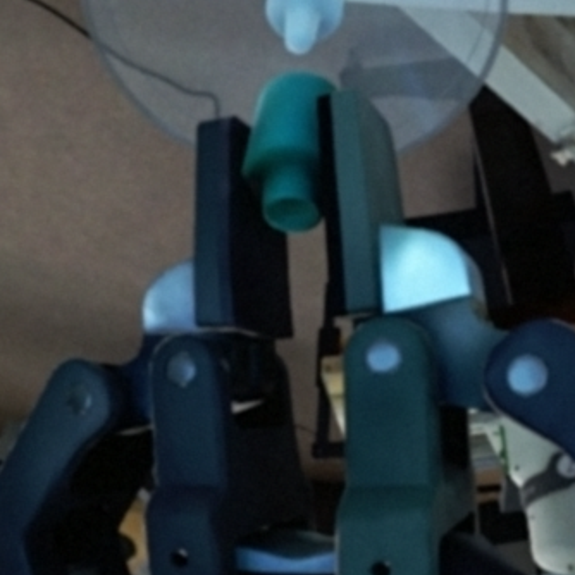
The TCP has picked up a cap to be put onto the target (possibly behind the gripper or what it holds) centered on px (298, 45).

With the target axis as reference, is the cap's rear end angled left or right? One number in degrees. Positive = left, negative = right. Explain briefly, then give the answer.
Leading end at x=303, y=106
20 mm back along its center line: x=295, y=181
If it were straight, that would be at x=293, y=175
The difference has a component of 3.3 px right
At about 5.92 px/mm, that's 3.3 / 5.92 = 0.6 mm
Its rear end leans asin(0.6 / 20) = 2° that way, so its leading end points left
Answer: -2

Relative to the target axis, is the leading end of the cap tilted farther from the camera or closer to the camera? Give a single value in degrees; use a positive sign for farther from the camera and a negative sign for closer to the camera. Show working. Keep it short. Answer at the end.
If it were straight, the cap would be seen about 38° from end-on
It's seen about 42° from end-on
Its rear end leans 42 - 38 = 4° farther from the camera, so its leading end points closer to the camera
Answer: -4

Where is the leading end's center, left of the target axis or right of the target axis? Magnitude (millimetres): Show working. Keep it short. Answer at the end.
Leading end at x=303, y=106, target at x=298, y=45
Gap along the axis ≈ 17.9 mm
Pushed straight on, it lands at x=310, y=56
Its miss has a component of 13.4 px right
Scale that way ≈ 4.66 px/mm
Offset = 13.4 / 4.66 = 2.9 mm
Answer: Right, 2.9 mm

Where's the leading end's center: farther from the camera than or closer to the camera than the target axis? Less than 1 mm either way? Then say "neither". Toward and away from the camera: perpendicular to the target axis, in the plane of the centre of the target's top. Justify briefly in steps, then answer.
Leading end at x=303, y=106, target at x=298, y=45
Gap along the axis ≈ 17.9 mm
Pushed straight on, it lands at x=310, y=56
Its miss has a component of 9.1 px farther from the camera
Scale that way ≈ 3.87 px/mm
Offset = 9.1 / 3.87 = 2.4 mm
Answer: Farther
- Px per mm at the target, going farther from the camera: 3.9
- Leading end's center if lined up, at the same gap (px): x=289, y=94
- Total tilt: 4 deg
